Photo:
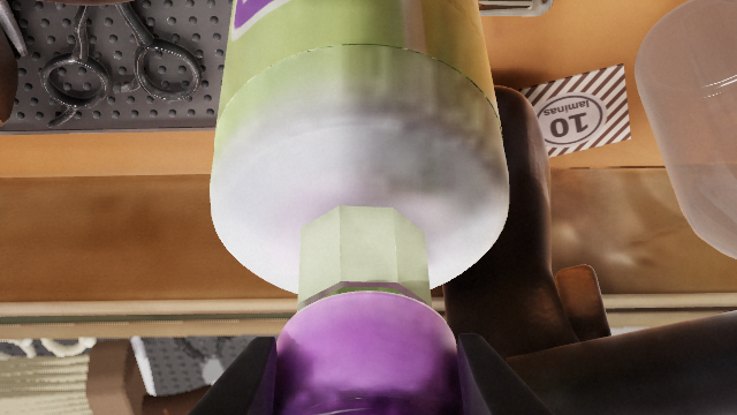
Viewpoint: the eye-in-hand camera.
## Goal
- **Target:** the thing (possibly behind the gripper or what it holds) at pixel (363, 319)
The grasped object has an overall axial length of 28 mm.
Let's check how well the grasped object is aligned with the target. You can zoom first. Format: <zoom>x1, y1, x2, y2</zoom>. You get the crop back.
<zoom>220, 145, 490, 415</zoom>
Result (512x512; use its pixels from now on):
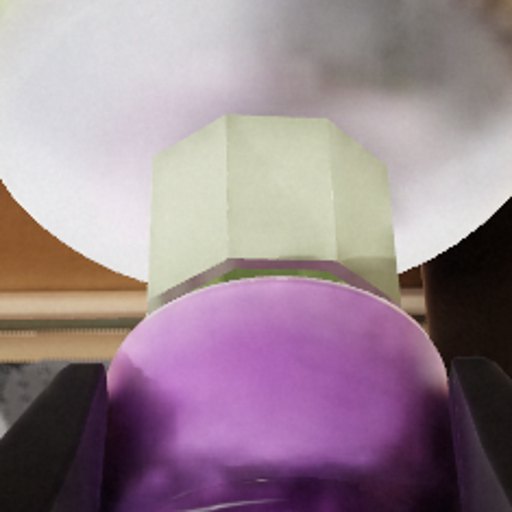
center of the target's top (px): (271, 331)
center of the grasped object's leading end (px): (275, 384)
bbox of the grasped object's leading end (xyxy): [104, 269, 445, 483]
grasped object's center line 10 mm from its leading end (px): (279, 489)
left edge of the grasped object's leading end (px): (105, 389)
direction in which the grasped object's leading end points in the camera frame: [-0.03, -0.68, 0.74]
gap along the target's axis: 6.0 mm
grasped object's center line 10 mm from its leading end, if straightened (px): (278, 498)
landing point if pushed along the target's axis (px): (273, 321)
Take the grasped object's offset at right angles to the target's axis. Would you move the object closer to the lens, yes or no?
No
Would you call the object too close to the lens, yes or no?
Yes
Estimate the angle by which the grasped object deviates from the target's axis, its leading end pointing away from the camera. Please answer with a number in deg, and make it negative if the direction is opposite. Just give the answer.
7
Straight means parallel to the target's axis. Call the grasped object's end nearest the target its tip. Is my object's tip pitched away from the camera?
Yes.
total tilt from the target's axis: 7 degrees
